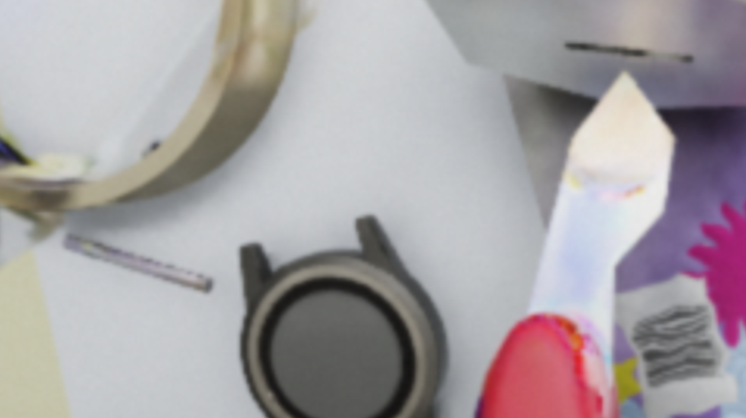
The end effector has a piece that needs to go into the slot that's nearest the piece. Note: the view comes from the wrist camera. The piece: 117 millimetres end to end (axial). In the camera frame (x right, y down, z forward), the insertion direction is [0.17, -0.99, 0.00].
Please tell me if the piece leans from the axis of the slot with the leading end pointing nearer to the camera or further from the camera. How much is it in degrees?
nearer, 1°
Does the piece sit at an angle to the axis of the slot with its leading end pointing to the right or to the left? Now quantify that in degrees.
left, 4°
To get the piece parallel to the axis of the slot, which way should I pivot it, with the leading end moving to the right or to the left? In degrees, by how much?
right, 4°
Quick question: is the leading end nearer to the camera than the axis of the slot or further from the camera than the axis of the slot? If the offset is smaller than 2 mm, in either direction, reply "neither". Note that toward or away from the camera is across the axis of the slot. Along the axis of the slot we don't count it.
further
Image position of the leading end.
(626, 71)
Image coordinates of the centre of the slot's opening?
(627, 51)
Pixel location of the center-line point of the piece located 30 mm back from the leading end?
(604, 309)
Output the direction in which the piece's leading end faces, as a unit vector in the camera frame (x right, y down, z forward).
[0.09, -1.00, -0.01]
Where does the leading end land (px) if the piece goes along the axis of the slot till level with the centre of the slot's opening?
(627, 62)
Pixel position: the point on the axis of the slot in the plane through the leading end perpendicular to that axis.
(626, 61)
